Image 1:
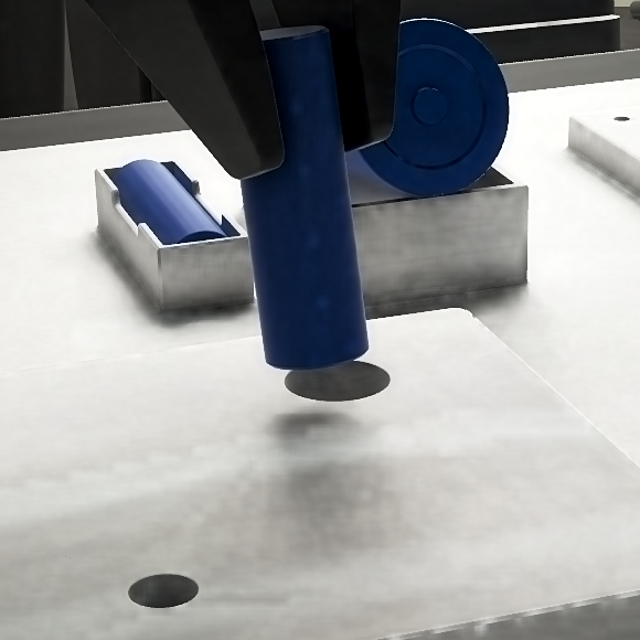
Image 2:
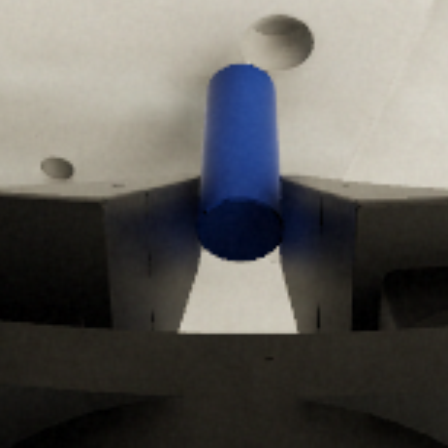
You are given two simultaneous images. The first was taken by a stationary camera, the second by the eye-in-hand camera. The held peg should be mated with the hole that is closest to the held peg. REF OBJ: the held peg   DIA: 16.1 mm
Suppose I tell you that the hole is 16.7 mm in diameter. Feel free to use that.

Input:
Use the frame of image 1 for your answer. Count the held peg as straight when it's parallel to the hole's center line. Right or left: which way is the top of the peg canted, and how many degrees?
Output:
Left, 6 degrees
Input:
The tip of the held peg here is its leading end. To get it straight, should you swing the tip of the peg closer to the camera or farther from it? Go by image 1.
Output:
farther
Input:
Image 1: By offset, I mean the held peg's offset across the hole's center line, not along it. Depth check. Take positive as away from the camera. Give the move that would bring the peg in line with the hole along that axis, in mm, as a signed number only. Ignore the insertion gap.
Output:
+11
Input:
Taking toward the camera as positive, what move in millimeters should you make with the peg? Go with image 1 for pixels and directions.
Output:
-11 mm
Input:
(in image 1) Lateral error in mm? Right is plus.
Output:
-3 mm
